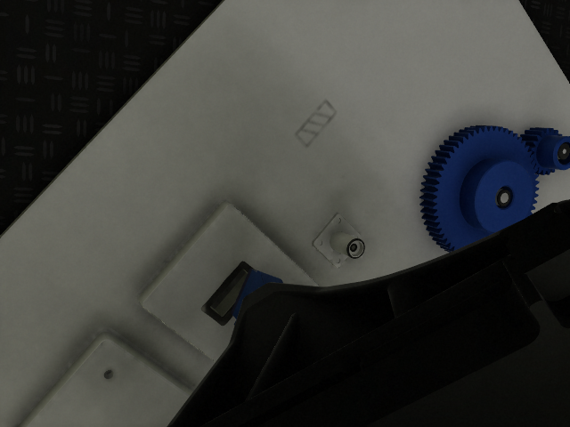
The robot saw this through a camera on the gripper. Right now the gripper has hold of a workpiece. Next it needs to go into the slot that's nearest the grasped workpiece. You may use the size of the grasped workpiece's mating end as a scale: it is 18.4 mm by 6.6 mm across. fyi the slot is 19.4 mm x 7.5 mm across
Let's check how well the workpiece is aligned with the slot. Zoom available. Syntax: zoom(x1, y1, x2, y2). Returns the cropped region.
zoom(210, 250, 310, 350)
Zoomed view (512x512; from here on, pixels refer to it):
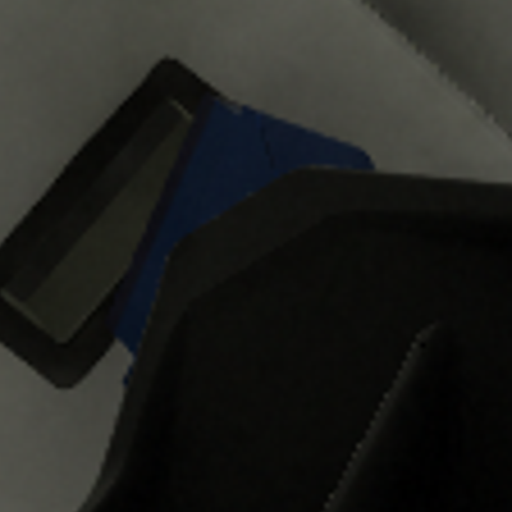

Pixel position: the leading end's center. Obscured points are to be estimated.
[193, 220]

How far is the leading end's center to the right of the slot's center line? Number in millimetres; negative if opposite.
2.6

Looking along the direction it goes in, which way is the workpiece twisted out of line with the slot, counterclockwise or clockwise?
It's twisted 19° counterclockwise out of line.

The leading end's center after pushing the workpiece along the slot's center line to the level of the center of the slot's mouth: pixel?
[149, 184]

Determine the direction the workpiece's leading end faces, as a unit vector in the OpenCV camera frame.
[-0.40, -0.19, 0.89]

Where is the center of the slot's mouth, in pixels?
[117, 222]

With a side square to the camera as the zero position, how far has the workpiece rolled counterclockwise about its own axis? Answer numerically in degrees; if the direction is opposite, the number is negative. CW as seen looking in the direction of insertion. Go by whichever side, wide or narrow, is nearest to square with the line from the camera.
21

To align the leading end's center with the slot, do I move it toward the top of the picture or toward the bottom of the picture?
Down

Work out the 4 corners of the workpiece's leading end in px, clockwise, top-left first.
[205, 90], [281, 118], [181, 348], [103, 324]

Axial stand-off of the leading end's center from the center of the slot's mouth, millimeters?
9.4 mm
